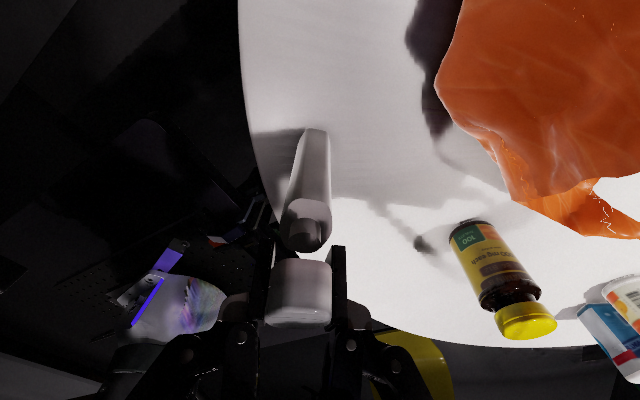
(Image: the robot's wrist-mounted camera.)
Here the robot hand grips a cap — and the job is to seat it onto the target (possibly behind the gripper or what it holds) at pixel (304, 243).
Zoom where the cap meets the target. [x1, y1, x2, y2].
[250, 180, 400, 330]
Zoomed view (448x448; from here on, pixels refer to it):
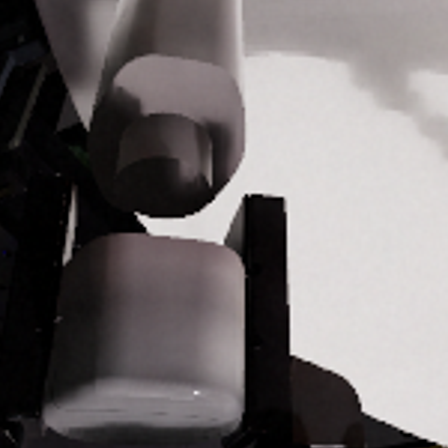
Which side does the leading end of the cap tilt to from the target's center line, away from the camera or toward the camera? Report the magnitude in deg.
Toward, 15°
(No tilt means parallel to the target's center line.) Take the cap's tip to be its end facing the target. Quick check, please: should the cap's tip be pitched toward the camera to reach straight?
No
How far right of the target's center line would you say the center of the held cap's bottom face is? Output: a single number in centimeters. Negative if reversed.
-0.05
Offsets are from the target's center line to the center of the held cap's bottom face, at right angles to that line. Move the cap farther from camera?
No
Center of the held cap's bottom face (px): [151, 285]
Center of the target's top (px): [162, 190]
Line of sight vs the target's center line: 50°
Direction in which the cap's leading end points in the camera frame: [0.03, -0.81, 0.58]
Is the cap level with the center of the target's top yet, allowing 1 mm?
No
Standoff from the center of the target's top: 1.90 cm
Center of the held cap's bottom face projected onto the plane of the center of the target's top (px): [159, 196]
